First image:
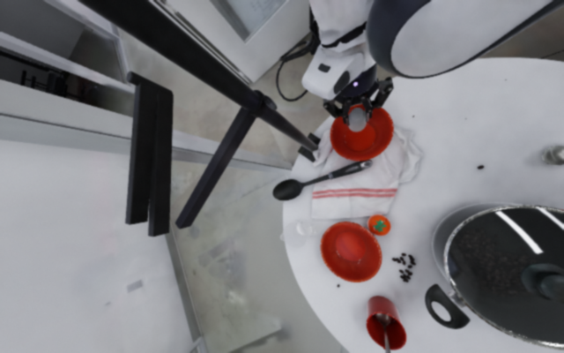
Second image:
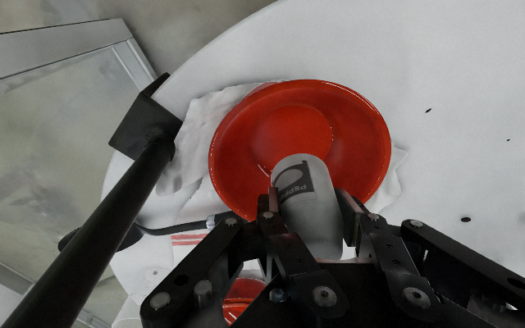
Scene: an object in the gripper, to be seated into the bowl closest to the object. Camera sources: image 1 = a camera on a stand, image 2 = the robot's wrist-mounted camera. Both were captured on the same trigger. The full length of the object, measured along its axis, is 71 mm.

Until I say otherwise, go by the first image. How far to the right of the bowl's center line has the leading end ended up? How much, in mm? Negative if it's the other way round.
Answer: -4.9

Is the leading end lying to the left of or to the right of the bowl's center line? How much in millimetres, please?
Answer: 4.9 mm left

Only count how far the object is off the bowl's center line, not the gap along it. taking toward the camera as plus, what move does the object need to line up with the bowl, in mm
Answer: +15.4 mm

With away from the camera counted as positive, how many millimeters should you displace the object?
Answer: -15.4 mm

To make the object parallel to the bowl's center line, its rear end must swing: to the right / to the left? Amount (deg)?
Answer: 0 degrees

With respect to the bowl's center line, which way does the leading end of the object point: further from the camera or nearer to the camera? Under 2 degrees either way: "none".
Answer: none

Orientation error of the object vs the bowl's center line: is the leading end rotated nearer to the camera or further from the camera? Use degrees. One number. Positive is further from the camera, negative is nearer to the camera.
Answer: -1
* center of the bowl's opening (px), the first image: (359, 132)
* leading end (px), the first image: (357, 123)
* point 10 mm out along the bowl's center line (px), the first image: (359, 131)
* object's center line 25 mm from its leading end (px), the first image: (357, 120)
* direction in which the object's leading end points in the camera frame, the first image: [0.42, 0.05, 0.91]
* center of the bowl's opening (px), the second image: (298, 171)
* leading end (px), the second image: (299, 177)
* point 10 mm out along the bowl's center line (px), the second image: (299, 178)
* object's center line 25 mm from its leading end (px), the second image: (304, 199)
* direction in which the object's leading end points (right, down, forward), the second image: [0.00, -0.55, 0.84]
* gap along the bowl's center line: 30.2 mm
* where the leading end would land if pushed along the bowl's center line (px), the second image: (295, 156)
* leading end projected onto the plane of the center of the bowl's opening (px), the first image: (357, 127)
